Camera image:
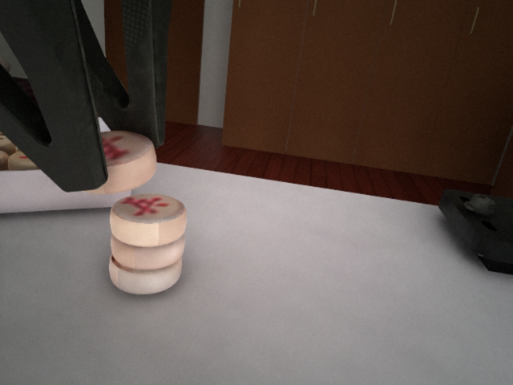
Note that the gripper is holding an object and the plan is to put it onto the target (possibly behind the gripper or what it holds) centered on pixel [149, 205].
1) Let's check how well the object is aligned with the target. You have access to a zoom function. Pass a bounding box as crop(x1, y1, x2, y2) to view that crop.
crop(0, 60, 300, 360)
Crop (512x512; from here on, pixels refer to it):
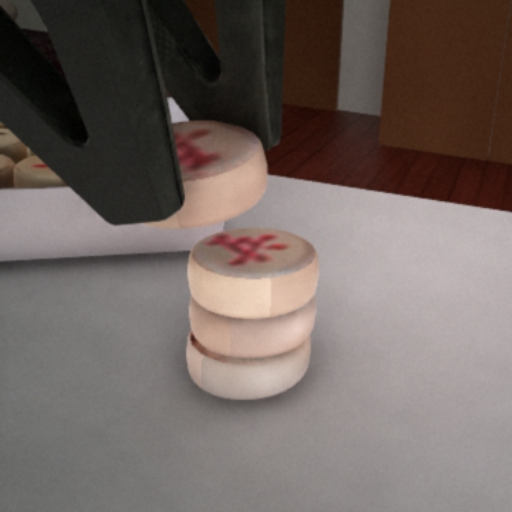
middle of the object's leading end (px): (195, 195)
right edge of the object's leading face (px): (267, 188)
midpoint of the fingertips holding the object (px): (206, 180)
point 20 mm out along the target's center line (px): (256, 157)
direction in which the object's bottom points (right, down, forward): [-0.02, 0.85, 0.53]
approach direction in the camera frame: [-0.11, 0.92, 0.37]
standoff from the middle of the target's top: 15.2 mm
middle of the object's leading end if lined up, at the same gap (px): (256, 180)
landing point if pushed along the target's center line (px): (197, 269)
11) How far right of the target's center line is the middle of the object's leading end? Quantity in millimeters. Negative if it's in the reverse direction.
-11.2
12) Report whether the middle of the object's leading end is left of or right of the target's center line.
left
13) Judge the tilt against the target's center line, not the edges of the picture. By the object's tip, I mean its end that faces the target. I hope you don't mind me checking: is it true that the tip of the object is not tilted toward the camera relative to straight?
Yes
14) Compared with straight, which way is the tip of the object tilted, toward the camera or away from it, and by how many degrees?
Away from the camera, 8°
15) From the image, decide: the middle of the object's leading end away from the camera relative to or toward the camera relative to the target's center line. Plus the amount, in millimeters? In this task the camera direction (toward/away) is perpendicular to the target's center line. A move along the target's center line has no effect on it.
9.1 mm toward
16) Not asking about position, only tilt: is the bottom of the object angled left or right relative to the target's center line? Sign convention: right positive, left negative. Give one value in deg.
8
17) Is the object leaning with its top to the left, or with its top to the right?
Top to the left
